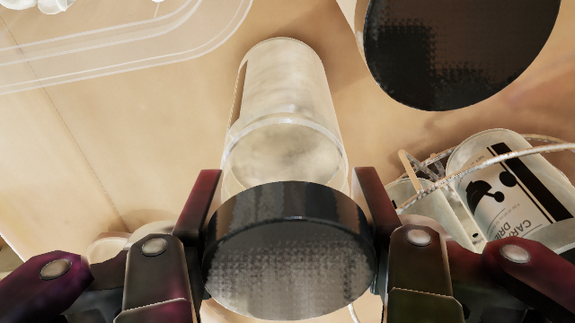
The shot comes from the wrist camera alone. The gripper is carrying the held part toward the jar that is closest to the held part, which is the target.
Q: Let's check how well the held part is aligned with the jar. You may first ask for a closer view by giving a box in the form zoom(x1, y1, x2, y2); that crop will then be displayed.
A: zoom(170, 90, 390, 310)
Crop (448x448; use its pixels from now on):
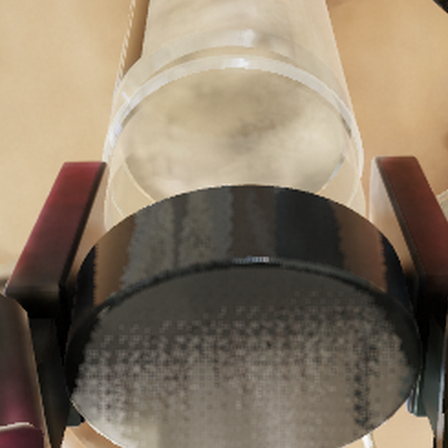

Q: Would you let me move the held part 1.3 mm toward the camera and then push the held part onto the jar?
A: No. Swing the held part's rear end 4 degrees toward the camera, pivoting on its leading end. Then make that move, and guide it straight on.

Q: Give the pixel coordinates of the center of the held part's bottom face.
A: (240, 303)

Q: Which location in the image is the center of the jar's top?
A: (235, 221)

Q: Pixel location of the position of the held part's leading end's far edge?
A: (244, 394)

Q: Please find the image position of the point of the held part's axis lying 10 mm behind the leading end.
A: (243, 365)

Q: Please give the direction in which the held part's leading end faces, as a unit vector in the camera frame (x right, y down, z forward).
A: [-0.05, -0.64, 0.77]

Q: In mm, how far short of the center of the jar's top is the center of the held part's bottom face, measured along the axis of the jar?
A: 15.1 mm

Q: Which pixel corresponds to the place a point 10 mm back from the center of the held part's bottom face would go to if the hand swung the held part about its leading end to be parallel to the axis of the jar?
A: (242, 362)

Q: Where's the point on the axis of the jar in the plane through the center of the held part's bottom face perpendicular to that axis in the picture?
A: (238, 296)

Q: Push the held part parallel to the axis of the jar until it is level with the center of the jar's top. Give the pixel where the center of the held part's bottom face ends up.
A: (236, 228)
